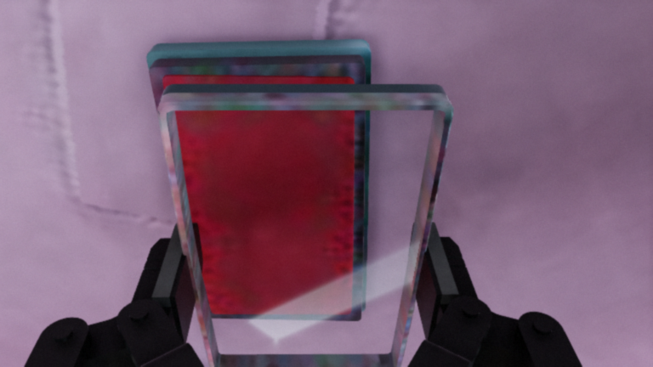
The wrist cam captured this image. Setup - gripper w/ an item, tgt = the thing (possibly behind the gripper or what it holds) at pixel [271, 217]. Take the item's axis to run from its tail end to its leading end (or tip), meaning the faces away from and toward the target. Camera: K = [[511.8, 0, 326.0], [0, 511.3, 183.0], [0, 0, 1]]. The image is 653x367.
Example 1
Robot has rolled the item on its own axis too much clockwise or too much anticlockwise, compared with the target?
clockwise
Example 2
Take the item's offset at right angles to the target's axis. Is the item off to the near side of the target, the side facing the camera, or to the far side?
near
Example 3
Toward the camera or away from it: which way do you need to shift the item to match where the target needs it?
Away
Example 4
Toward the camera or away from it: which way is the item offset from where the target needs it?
Toward
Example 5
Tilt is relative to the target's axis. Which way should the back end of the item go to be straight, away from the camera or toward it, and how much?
Toward the camera, 4 degrees.
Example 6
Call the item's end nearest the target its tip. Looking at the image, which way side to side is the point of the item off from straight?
Left
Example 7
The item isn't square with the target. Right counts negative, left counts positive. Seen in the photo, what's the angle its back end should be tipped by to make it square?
4°
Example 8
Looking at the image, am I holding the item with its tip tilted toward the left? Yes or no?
Yes
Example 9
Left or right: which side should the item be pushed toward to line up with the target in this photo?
left
